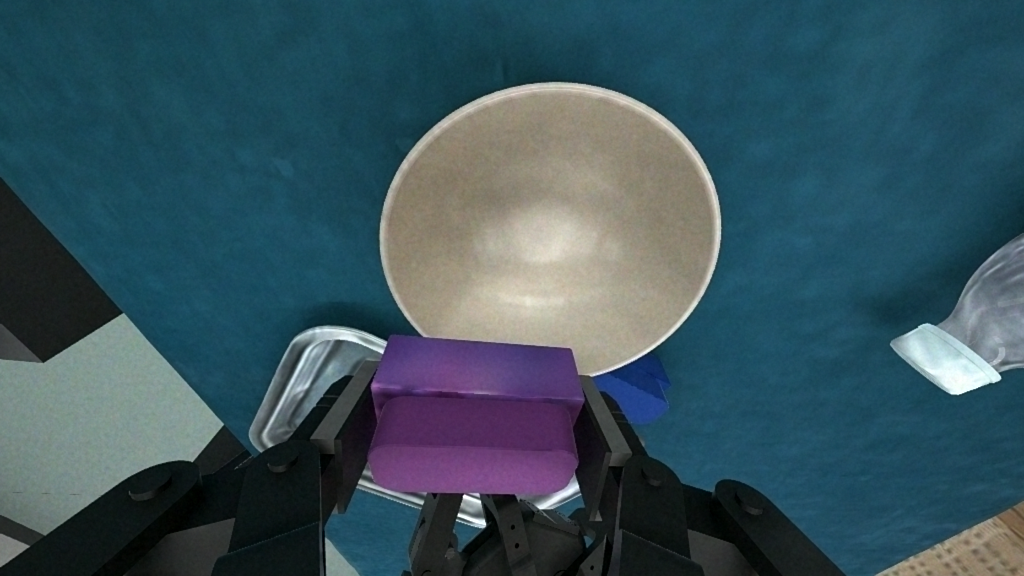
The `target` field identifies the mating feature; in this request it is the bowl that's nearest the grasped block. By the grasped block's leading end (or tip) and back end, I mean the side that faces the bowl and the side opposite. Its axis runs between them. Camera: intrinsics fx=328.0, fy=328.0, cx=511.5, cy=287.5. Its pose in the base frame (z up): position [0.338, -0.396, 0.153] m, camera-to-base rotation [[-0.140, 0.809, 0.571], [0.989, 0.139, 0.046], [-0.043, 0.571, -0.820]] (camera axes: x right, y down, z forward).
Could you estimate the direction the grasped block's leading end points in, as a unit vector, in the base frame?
[-0.02, -0.06, -1.00]

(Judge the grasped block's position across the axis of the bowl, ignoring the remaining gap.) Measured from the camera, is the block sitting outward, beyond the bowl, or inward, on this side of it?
Outward

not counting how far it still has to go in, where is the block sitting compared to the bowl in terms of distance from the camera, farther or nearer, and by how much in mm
farther, 29 mm

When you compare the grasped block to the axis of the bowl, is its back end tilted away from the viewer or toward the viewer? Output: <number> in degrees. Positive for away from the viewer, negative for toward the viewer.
+1.3

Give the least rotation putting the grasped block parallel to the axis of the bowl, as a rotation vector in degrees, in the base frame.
[4, -1, 0]

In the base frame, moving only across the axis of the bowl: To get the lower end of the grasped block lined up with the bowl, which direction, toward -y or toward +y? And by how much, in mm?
+y, 18 mm

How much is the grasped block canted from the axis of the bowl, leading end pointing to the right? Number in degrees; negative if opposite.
-3.5

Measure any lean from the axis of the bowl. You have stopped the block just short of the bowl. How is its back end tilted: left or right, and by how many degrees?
Right, 3.5°

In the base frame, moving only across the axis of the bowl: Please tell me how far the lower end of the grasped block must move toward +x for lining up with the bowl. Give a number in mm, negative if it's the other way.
-31

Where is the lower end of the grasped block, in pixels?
x=480, y=369

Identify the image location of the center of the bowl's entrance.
x=544, y=275

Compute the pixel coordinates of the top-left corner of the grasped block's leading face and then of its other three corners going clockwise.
x=389, y=331, x=572, y=346, x=554, y=400, x=396, y=389

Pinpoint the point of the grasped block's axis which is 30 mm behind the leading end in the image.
x=473, y=451

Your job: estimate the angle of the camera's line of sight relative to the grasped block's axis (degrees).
50.3°

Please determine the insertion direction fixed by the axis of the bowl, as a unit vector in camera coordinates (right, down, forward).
[0.04, -0.57, 0.82]

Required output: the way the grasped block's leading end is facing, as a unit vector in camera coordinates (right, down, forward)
[-0.02, -0.59, 0.81]

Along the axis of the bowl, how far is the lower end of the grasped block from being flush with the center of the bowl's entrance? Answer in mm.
21 mm

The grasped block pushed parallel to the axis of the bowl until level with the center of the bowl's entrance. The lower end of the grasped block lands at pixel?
x=486, y=330

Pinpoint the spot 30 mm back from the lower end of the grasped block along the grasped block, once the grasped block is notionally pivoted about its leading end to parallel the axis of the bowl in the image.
x=467, y=450
